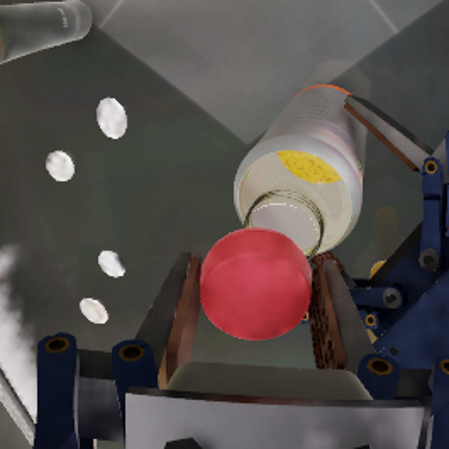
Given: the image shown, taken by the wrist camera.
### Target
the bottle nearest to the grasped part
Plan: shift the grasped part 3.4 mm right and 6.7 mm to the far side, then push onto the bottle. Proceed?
No. That move goes the wrong way. Swing the grasped part's rear end 12° left and 5° to the far side, pivoting on its leading end. Move the grasped part 3.4 mm right and 6.7 mm to the near side. Then guide it straight on.

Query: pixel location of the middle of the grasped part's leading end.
(256, 271)

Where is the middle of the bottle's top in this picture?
(280, 236)

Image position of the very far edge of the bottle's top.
(268, 265)

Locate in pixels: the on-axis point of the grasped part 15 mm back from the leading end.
(255, 295)

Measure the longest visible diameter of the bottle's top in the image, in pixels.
77 px

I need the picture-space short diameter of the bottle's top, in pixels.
65 px

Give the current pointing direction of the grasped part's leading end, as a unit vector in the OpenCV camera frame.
[0.05, -0.53, 0.84]

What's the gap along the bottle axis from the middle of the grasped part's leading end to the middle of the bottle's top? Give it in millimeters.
18.1 mm

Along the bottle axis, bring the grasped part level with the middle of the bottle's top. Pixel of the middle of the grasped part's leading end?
(267, 246)
